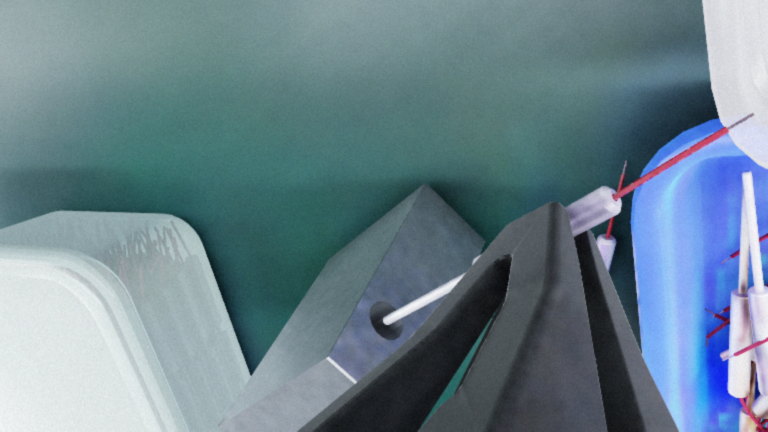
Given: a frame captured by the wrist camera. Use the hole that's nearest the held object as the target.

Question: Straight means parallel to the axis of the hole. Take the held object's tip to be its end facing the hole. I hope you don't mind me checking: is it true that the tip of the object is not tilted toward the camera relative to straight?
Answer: Yes
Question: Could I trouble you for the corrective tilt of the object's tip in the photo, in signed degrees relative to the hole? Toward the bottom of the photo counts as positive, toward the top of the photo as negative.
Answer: +2°
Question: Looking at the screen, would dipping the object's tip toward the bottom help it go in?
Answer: Yes
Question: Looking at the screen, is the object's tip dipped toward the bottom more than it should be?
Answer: No
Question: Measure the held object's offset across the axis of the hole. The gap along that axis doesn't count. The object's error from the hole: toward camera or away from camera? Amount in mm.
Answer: Toward camera, 10 mm.
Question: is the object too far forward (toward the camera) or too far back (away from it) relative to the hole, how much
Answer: too far forward, 10 mm
